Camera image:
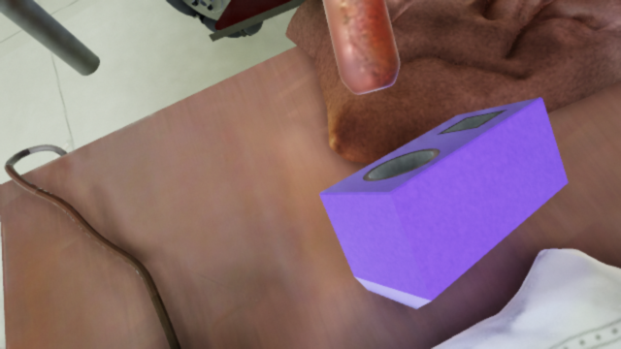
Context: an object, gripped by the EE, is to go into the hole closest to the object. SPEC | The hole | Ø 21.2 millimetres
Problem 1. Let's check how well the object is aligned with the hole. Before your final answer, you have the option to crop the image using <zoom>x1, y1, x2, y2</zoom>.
<zoom>260, 0, 540, 280</zoom>
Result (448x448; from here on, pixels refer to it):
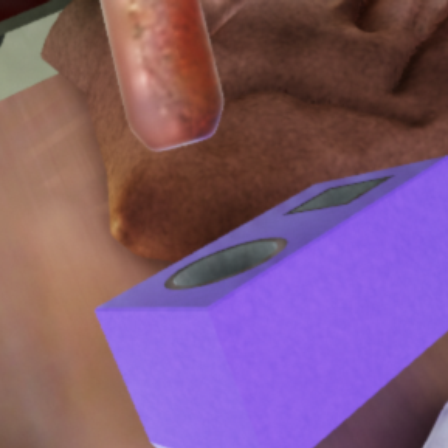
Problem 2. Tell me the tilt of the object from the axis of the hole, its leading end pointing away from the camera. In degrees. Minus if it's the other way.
-5
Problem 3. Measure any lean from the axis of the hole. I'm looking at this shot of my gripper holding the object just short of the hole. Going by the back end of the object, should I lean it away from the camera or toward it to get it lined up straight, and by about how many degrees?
Toward the camera, 5°
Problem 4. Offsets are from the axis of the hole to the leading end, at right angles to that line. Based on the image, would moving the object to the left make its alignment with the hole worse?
No
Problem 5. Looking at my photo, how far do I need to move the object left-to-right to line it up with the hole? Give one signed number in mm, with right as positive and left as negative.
-1 mm
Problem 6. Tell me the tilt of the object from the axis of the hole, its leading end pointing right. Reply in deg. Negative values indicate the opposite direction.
-8
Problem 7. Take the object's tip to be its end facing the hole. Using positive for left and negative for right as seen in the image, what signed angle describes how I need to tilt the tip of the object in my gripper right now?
-8°
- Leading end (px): (183, 145)
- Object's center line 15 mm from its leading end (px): (164, 65)
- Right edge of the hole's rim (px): (277, 243)
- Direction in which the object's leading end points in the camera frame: [0.24, 0.96, 0.10]
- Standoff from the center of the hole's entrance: 25 mm
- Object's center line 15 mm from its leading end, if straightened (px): (154, 68)
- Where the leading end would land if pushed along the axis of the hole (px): (227, 263)
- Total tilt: 9°
